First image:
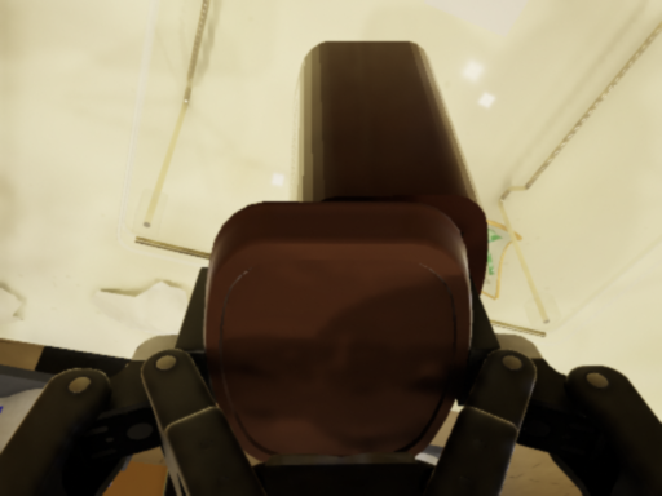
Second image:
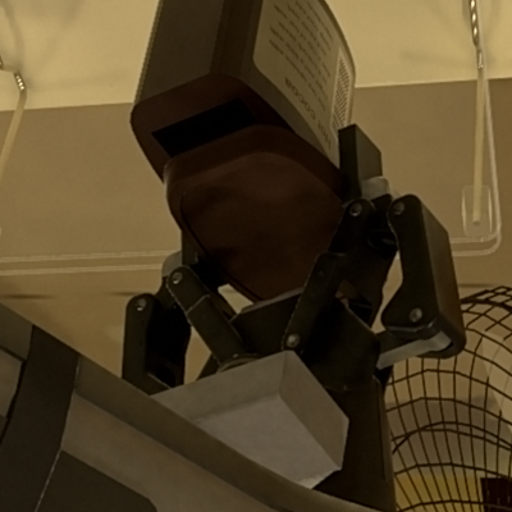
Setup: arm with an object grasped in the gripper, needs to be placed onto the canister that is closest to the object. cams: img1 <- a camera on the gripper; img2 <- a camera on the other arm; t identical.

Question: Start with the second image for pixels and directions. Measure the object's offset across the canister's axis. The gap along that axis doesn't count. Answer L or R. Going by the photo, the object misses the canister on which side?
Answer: R

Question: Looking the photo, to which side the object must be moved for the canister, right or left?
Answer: Left

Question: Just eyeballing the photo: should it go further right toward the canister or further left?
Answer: It should go further left.

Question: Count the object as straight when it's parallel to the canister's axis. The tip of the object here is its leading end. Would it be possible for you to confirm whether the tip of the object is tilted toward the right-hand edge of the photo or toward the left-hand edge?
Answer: It is tilted toward the left-hand edge.

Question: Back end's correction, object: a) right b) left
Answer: b

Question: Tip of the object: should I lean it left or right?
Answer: Right.

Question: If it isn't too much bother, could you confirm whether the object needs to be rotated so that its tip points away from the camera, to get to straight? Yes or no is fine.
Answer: Yes

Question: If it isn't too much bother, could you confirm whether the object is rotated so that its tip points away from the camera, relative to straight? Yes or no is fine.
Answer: No
